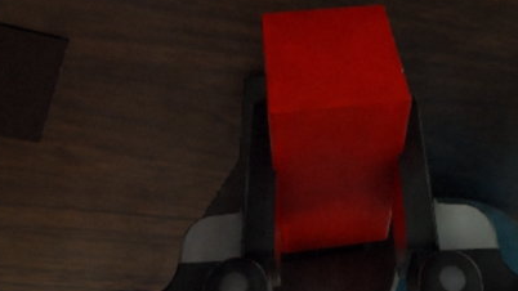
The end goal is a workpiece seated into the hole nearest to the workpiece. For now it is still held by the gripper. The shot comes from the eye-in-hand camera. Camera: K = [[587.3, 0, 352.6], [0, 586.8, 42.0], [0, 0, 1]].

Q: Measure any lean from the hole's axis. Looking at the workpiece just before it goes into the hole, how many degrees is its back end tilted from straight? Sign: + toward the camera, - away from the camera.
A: +6°
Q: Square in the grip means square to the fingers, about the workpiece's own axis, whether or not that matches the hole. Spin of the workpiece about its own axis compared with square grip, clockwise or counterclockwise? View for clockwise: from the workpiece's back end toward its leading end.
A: Counterclockwise
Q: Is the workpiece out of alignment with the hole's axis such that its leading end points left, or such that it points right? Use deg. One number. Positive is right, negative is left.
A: +1
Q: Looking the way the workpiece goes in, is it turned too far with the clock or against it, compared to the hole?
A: With it
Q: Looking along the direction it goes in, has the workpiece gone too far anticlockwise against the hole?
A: No
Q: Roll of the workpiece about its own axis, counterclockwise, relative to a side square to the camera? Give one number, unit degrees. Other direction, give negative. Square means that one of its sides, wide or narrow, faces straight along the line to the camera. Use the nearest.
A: +9
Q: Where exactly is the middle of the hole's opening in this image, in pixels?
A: (311, 209)
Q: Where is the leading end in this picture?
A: (328, 199)
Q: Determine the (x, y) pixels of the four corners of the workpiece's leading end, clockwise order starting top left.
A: (273, 160), (368, 150), (387, 241), (281, 255)
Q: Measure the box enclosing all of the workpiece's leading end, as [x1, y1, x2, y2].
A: [273, 150, 387, 255]
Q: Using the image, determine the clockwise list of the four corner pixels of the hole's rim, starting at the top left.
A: (256, 173), (352, 162), (373, 248), (264, 264)
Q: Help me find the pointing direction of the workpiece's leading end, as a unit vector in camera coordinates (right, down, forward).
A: [-0.04, 0.71, 0.70]
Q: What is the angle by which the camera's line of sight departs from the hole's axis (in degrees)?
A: 35°
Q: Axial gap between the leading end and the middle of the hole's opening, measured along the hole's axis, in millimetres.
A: 5.0 mm
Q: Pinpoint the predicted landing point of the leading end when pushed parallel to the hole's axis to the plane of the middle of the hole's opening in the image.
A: (327, 209)
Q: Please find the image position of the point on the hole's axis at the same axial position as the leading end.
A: (312, 198)
